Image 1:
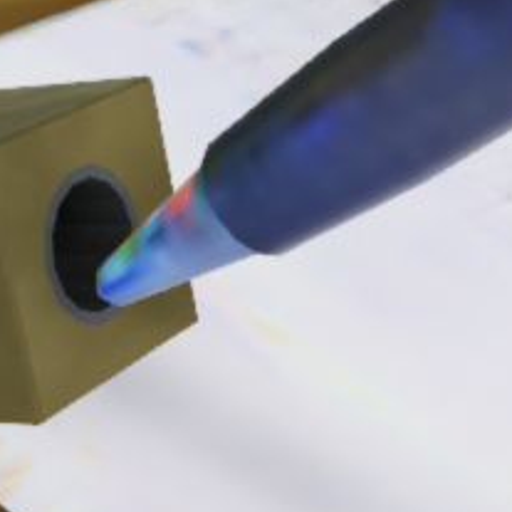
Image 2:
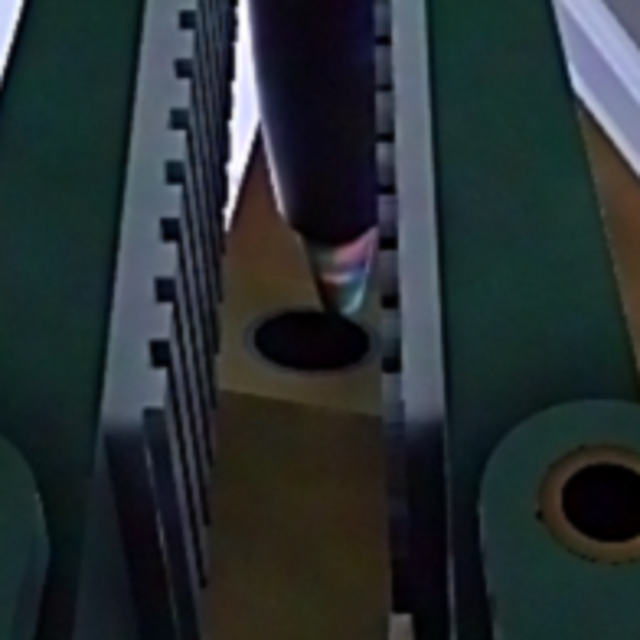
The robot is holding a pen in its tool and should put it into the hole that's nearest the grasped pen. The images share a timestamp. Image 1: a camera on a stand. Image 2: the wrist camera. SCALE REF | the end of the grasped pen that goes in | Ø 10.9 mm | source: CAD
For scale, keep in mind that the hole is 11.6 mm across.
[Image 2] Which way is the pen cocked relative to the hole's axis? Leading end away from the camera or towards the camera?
away

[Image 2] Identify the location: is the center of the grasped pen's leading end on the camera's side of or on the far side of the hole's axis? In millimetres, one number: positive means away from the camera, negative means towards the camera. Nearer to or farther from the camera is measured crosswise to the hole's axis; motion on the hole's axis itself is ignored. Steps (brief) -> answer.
Image 2: leading end at [342, 313], hole at [311, 340]
Image 1: leading end at [101, 293], hole at [94, 244]
Let g be the gap along the axis, d the offset away from image 2's camera, and s the offset to the right in image 2
s ≈ 2.9 mm
In image 2 it looks 2.7 mm out along the axis: 0.87 g + 0.5 d = 2.7
In image 1 it looks 4.1 mm across the axis (down is positive): 0.87 d + 0.49 s = 4.1
Solving: g = 1.3 mm, d = 3.1 mm
Answer: +3.1

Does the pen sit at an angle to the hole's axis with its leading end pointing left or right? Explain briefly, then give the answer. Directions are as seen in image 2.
Leading end at [342, 313]
30 mm back along its center line: [327, 117]
If it were straight, that would be at [357, 32]
The difference has a component of 25.8 px left
At about 10.9 px/mm, that's 25.8 / 10.9 = 2.4 mm
Its back end leans asin(2.4 / 30) = 5° that way, so its leading end points right
Answer: right

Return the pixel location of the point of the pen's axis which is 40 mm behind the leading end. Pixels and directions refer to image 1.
[466, 53]

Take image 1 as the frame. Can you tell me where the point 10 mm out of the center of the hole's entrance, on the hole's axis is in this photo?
[192, 243]

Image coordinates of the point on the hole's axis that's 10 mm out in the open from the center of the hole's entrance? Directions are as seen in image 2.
[316, 248]

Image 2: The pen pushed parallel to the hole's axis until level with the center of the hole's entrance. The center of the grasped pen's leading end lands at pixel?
[341, 326]

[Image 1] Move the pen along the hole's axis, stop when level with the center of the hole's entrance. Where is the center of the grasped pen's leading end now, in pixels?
[87, 293]

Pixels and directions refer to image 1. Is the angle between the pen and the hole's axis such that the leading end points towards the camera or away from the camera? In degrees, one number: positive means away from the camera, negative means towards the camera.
+10

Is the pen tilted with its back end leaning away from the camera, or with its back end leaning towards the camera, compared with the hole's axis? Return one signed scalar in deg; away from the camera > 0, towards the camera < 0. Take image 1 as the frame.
-10
